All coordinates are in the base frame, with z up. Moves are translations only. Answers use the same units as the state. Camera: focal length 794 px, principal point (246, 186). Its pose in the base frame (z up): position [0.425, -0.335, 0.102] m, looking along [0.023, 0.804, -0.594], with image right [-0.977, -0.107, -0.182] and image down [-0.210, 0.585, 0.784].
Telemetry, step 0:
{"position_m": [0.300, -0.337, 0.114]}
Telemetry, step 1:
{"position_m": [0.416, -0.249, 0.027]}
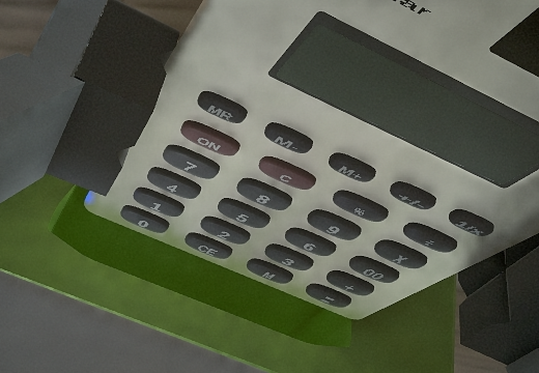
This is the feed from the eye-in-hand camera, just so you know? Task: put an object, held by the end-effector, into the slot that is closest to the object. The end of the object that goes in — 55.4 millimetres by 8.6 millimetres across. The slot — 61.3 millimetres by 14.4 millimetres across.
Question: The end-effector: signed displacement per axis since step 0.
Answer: [0.116, 0.088, -0.087]
